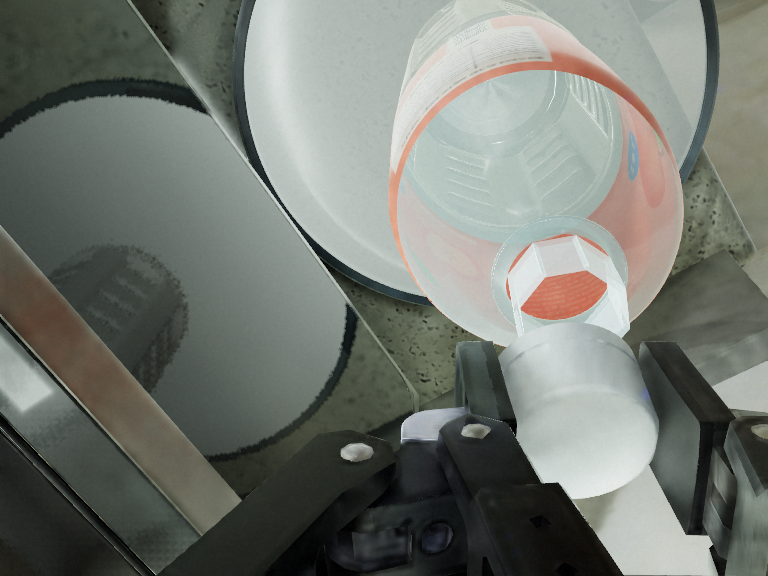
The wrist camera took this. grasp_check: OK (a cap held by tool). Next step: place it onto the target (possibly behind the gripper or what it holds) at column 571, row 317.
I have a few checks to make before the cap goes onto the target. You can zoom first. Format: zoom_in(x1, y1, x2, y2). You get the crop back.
zoom_in(400, 200, 710, 510)
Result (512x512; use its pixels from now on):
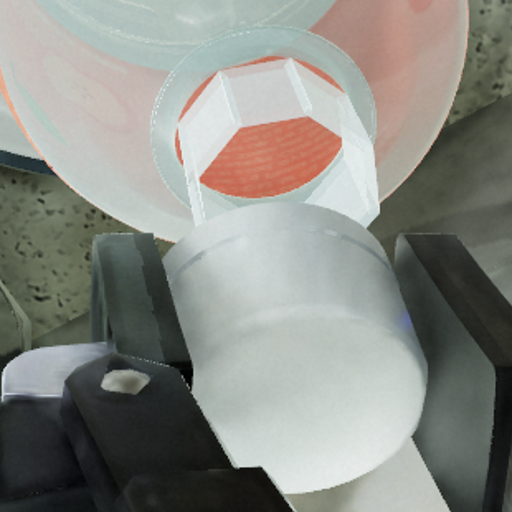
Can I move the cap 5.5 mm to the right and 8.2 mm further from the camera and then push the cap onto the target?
Not yet. That move goes the wrong way. Swing the cap's rear end 10° nearer to the camera, pivoting on its leading end. Move the cap 5.5 mm to the right and 8.2 mm nearer to the camera. Then guide it straight on.
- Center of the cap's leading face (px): (268, 297)
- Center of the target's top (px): (283, 194)
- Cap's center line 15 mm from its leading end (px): (290, 380)
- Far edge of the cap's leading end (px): (294, 381)
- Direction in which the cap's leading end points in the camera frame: [0.01, -0.56, 0.83]
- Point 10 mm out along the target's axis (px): (295, 230)
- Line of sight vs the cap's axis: 42°
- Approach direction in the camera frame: [0.06, -0.42, 0.91]
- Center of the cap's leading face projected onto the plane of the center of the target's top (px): (258, 257)
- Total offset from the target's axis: 9.9 mm
